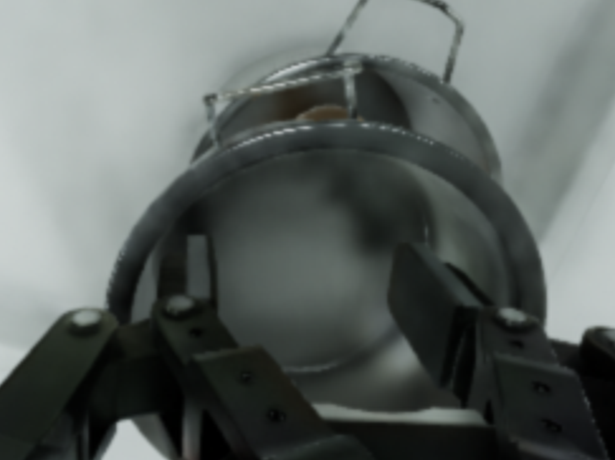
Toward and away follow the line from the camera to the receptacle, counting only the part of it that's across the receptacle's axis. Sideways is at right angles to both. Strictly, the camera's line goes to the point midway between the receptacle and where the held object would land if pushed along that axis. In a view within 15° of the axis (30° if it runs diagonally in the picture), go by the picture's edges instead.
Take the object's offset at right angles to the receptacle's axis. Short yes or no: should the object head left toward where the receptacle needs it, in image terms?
No

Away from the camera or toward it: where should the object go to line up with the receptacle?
Toward it
